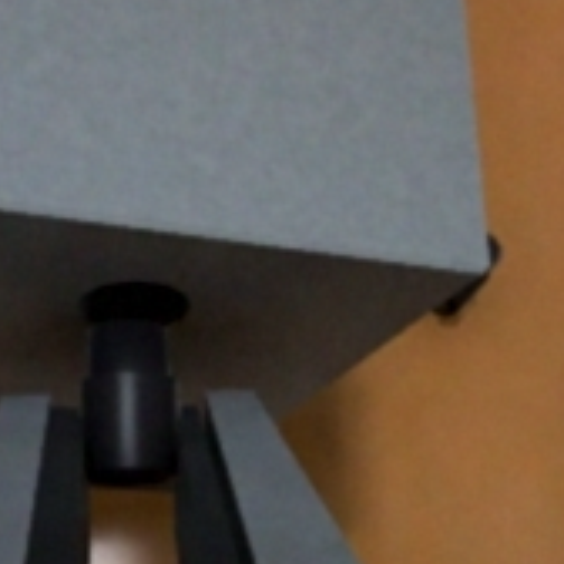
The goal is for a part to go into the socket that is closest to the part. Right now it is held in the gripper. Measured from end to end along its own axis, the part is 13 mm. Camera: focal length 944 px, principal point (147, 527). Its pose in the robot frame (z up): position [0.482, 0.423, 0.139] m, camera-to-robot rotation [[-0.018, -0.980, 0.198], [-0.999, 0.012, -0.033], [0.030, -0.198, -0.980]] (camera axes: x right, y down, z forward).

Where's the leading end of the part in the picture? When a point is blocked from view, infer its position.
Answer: (127, 330)
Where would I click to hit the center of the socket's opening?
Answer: (133, 307)
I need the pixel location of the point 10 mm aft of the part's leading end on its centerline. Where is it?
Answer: (130, 450)
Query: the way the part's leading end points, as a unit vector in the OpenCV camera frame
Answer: [-0.02, -1.00, 0.09]
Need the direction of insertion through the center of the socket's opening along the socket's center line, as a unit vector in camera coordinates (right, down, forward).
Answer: [-0.02, -0.98, 0.20]
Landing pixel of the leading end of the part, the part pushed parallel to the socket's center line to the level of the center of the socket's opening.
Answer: (127, 309)
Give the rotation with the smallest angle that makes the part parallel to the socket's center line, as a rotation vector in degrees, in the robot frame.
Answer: [0, 6, 0]
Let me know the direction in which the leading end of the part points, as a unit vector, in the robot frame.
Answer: [0.99, 0.01, 0.11]
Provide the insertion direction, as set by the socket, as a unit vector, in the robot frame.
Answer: [1.00, 0.00, 0.00]
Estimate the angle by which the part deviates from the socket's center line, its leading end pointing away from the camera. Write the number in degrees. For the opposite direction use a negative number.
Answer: -6
